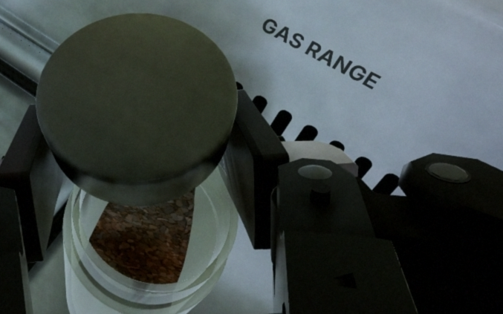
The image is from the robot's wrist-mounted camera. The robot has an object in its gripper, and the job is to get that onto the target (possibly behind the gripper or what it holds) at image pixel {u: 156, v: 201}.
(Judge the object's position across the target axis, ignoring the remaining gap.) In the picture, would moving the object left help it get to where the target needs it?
No
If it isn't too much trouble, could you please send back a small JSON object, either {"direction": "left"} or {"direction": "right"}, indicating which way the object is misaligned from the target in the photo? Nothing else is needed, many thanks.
{"direction": "left"}
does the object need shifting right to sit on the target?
yes
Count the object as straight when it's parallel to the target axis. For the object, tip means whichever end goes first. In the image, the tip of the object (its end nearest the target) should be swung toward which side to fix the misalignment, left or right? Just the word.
left
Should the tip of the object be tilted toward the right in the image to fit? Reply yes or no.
no
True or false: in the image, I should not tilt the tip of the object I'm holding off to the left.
False
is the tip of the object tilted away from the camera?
yes
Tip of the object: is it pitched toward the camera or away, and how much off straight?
Away, 5°
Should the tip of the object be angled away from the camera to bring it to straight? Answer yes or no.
no
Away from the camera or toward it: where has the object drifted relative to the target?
Away from it
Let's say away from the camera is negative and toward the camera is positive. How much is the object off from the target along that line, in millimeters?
-16.7 mm
